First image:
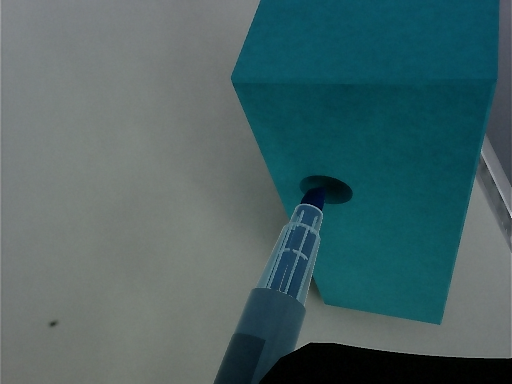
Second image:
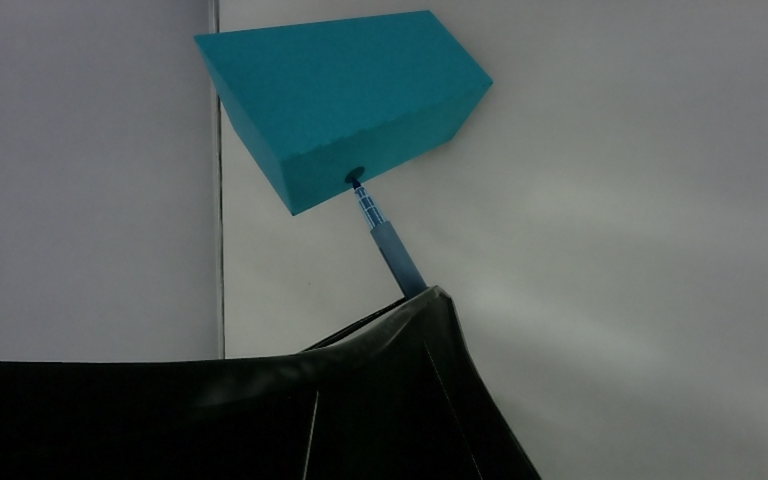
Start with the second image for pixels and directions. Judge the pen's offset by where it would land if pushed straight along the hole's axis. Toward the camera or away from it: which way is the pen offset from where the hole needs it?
Away

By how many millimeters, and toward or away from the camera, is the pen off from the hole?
0.7 mm away from the camera.

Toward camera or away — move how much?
0.7 mm toward the camera.

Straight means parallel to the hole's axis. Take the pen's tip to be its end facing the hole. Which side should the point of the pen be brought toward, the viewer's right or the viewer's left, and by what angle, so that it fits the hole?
The viewer's left, 7°

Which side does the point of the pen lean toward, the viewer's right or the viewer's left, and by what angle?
The viewer's right, 7°

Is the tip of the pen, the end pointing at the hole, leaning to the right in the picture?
Yes

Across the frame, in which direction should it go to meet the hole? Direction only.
right

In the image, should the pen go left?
No
